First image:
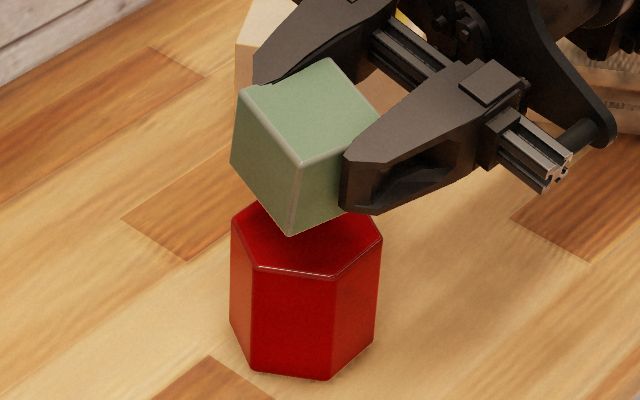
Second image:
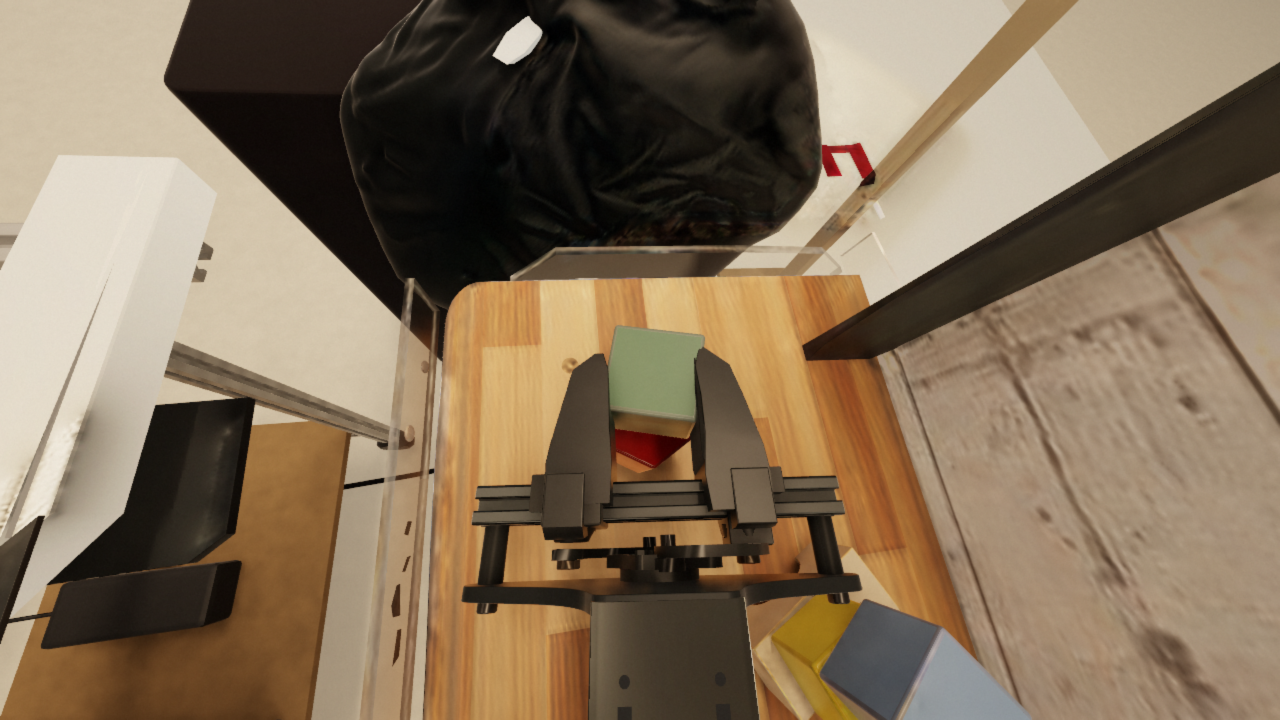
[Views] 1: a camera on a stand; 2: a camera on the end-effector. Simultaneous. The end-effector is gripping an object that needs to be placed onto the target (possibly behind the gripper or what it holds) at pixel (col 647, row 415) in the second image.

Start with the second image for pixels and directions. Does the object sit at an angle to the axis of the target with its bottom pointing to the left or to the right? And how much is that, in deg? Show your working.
Bottom at (653, 396)
20 mm back along its center line: (652, 378)
If it were straight, that would be at (663, 380)
The difference has a component of 10.9 px to the left
At about 2.99 px/mm, that's 10.9 / 2.99 = 3.6 mm
Its back end leans asin(3.6 / 20) = 10° that way, so its bottom points to the right
=> Right, 10 degrees
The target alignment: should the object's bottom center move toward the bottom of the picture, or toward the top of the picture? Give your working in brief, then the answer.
Bottom at (653, 396), target at (647, 415)
Gap along the axis ≈ 18.2 mm
Pushed straight on, it lands at (646, 407)
Its miss has a component of 8.1 px toward the top of the picture
Scale that way ≈ 2.34 px/mm
Offset = 8.1 / 2.34 = 3.5 mm
=> Down
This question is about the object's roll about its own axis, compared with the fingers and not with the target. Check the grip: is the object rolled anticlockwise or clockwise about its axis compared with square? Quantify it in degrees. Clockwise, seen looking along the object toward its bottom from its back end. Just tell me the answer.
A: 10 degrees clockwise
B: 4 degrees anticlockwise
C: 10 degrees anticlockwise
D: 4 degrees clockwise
A
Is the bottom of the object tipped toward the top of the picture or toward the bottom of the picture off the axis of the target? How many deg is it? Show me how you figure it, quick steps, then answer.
Bottom at (653, 396)
20 mm back along its center line: (652, 378)
If it were straight, that would be at (663, 380)
The difference has a component of 1.9 px toward the top of the picture
At about 2.9 px/mm, that's 1.9 / 2.9 = 0.7 mm
Its back end leans asin(0.7 / 20) = 2° that way, so its bottom points toward the bottom of the picture
=> Down, 2 degrees
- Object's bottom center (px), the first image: (301, 182)
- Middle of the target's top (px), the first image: (307, 227)
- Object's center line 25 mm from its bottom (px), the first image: (315, 118)
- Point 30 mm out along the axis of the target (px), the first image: (311, 141)
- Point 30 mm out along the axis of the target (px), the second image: (660, 397)
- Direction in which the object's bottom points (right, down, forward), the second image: [0.04, 0.38, 0.92]
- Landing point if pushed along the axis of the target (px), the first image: (299, 233)
